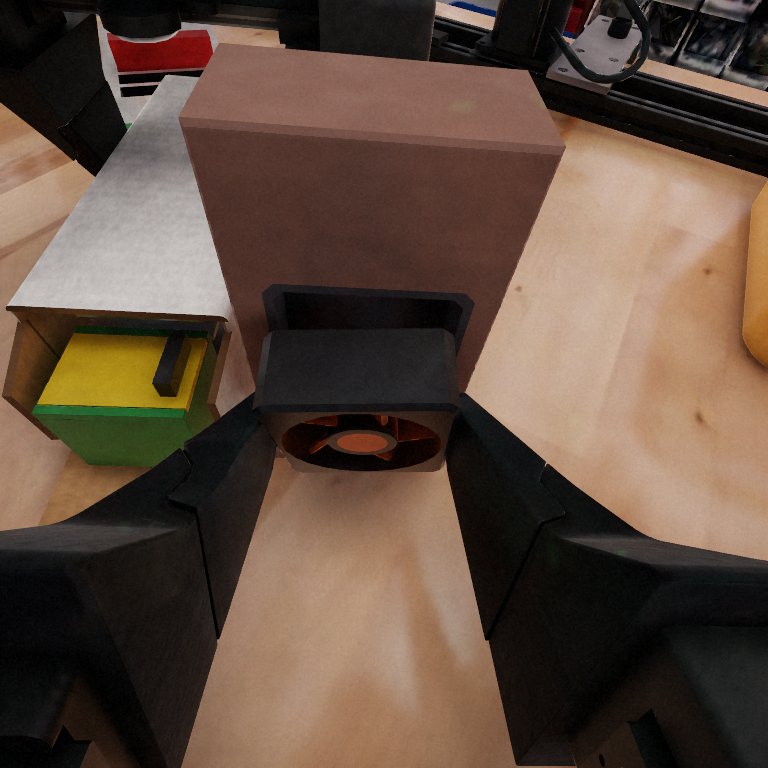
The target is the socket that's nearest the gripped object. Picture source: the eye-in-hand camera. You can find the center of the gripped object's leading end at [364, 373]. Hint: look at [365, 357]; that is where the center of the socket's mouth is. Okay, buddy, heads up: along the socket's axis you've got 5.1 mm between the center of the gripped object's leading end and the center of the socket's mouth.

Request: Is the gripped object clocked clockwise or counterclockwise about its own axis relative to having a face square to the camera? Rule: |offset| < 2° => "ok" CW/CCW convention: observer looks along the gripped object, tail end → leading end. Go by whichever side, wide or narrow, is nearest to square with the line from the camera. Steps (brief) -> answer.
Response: Across its leading end, its midline runs from [283, 374] to [445, 372]
Square to the camera, that would run from [282, 371] to [445, 376]
So it's rolled about 5° counterclockwise
Answer: counterclockwise
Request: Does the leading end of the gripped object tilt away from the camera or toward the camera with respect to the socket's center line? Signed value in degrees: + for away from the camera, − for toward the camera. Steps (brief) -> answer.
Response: If it were straight, the gripped object would be seen about 53° from end-on
It's seen about 60° from end-on
Its tail end leans 60 - 53 = 7° away from the camera, so its leading end points toward the camera
Answer: -7
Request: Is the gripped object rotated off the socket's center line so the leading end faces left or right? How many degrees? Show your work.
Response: Leading end at [364, 373]
20 mm back along its center line: [362, 447]
If it were straight, that would be at [363, 443]
The difference has a component of 1.1 px left
At about 4.27 px/mm, that's 1.1 / 4.27 = 0.3 mm
Its tail end leans asin(0.3 / 20) = 1° that way, so its leading end points right
Answer: right, 1°
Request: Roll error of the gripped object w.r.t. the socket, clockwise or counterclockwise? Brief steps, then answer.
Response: Across its leading end, its midline runs from [283, 374] to [445, 372]
Matched to the socket, that would run from [282, 370] to [444, 377]
So it's rolled about 6° counterclockwise
Answer: counterclockwise
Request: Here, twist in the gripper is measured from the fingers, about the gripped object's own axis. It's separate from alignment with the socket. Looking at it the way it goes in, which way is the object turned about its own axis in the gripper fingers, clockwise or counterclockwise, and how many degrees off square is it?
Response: 7° counterclockwise
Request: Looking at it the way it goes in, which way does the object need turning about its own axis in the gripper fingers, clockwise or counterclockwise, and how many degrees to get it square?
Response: 7° clockwise
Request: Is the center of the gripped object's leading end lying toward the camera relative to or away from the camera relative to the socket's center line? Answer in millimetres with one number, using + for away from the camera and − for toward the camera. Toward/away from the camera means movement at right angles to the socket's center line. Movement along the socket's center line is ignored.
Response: +0.6
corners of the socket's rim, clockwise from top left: [271, 291], [465, 301], [433, 404], [290, 399]
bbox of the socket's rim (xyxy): [271, 291, 465, 404]
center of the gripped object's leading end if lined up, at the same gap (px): [365, 372]
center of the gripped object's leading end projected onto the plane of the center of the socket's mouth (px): [364, 358]
